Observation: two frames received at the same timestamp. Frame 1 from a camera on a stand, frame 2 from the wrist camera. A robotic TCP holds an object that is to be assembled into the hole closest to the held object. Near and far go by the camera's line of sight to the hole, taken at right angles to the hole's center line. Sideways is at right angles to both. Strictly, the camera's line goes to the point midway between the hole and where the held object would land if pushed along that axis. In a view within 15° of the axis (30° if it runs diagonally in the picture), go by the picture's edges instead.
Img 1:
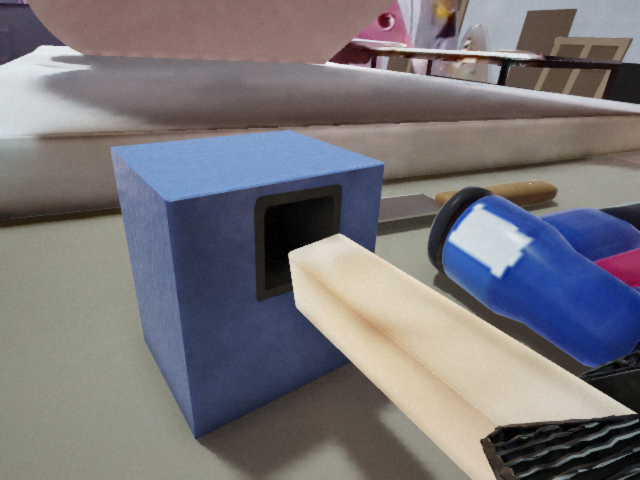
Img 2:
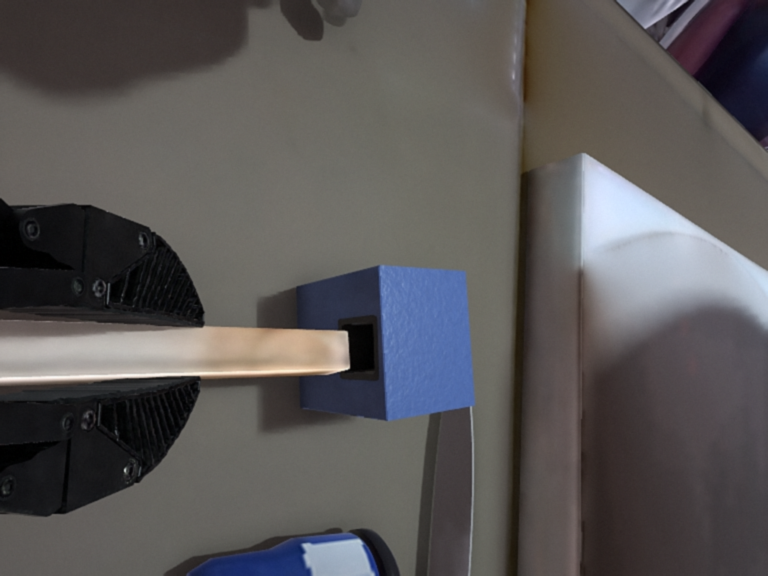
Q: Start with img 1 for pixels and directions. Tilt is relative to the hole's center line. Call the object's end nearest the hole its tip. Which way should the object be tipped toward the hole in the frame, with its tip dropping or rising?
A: dropping
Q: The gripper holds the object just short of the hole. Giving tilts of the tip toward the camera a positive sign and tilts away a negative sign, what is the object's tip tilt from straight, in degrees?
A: -2°
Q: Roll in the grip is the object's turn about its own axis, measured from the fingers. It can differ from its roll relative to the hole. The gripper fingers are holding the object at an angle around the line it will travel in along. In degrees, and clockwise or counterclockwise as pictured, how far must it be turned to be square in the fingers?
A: 10 degrees, clockwise
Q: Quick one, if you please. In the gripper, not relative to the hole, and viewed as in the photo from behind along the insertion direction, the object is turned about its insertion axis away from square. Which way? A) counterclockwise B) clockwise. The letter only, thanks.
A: A
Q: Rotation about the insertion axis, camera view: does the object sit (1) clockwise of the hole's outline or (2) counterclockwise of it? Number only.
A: 2
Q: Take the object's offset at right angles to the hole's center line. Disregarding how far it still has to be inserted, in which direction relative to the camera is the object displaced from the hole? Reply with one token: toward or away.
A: away
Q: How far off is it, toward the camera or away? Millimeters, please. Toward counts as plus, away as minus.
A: -5.7 mm
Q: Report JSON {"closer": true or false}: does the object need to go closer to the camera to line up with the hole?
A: {"closer": true}
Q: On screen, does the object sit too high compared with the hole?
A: No
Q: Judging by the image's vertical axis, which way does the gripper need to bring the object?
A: Up
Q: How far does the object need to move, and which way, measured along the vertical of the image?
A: 3.6 mm toward the top
